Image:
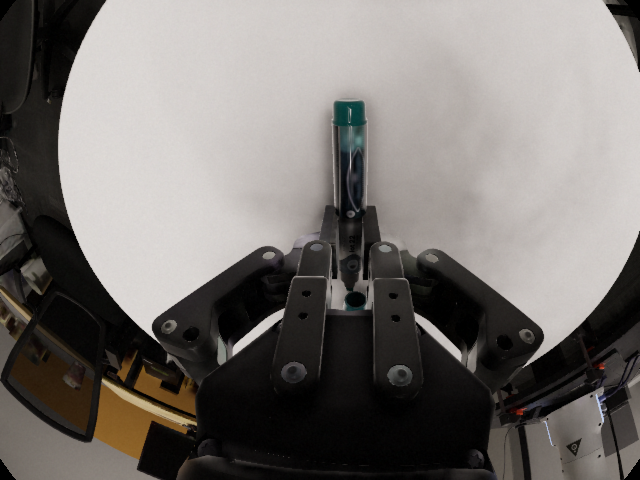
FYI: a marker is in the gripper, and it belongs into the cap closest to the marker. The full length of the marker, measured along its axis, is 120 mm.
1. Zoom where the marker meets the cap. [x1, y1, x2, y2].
[320, 250, 420, 350]
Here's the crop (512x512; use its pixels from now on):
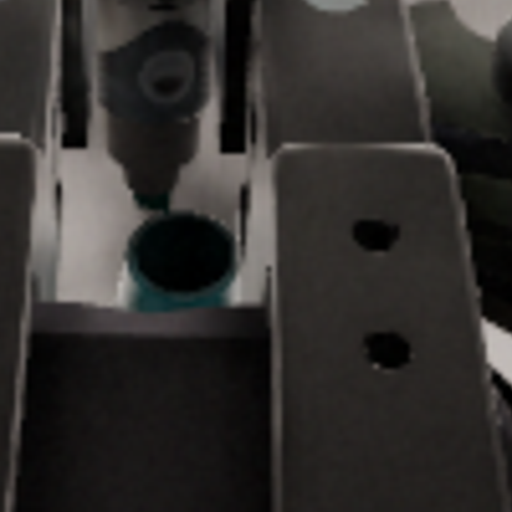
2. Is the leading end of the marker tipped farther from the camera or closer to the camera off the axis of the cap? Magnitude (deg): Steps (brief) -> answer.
If it were straight, the marker would be seen about 41° from end-on
It's seen about 40° from end-on
Its rear end leans 41 - 40 = 1° closer to the camera, so its leading end points farther from the camera
=> Farther, 1°
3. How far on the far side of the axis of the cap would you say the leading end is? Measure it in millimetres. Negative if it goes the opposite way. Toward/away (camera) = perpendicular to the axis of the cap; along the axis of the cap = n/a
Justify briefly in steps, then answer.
Leading end at (156, 205), cap at (183, 253)
Gap along the axis ≈ 12.4 mm
Pushed straight in, it lands at (154, 263)
Its miss has a component of 11.5 px closer to the camera
Scale that way ≈ 5.61 px/mm
Offset = 11.5 / 5.61 = 2.0 mm
=> -2.0
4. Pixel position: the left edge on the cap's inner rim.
(134, 251)
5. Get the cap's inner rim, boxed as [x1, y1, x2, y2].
[134, 216, 232, 292]
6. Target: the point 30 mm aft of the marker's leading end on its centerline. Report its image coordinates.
(160, 38)
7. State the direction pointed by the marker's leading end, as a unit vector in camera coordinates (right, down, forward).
[0.06, 0.77, 0.63]
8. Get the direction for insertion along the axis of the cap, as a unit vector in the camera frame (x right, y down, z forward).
[0.05, 0.78, 0.62]
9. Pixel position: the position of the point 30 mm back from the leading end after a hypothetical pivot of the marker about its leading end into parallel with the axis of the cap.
(163, 35)
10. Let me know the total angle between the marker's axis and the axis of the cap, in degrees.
1°
